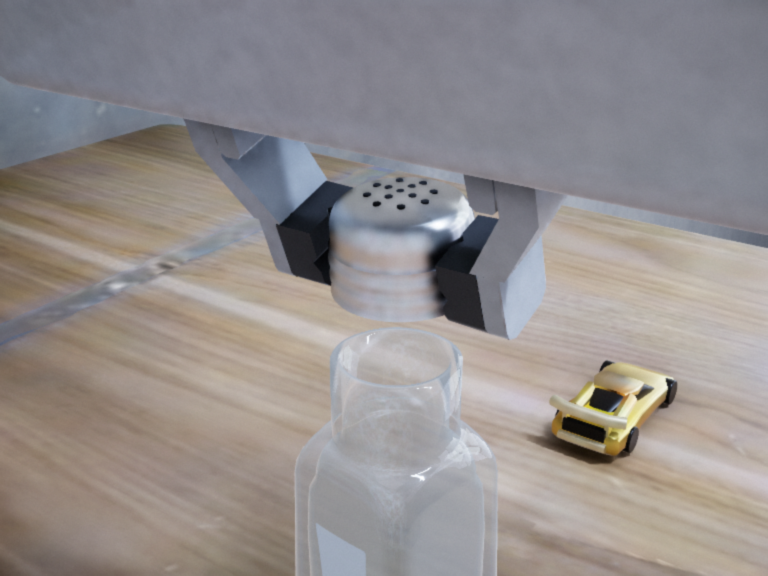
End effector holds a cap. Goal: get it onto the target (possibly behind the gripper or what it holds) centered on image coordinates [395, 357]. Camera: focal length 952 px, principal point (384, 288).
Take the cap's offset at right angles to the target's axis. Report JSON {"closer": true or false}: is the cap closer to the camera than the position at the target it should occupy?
{"closer": false}
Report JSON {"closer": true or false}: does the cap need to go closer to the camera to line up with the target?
{"closer": true}
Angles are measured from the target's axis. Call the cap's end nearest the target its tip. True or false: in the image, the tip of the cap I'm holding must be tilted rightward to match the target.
False
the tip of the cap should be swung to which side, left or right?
left
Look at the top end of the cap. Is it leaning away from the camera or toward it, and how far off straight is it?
Toward the camera, 4 degrees
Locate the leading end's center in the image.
(404, 284)
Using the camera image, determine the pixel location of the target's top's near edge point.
(395, 392)
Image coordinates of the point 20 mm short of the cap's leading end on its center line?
(400, 201)
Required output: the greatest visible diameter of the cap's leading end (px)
147 px
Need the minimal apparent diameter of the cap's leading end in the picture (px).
71 px
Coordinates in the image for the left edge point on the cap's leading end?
(330, 286)
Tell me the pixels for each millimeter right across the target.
4.4
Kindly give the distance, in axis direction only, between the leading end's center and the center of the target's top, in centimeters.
1.7 cm
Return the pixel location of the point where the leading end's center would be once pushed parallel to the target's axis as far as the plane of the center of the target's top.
(404, 350)
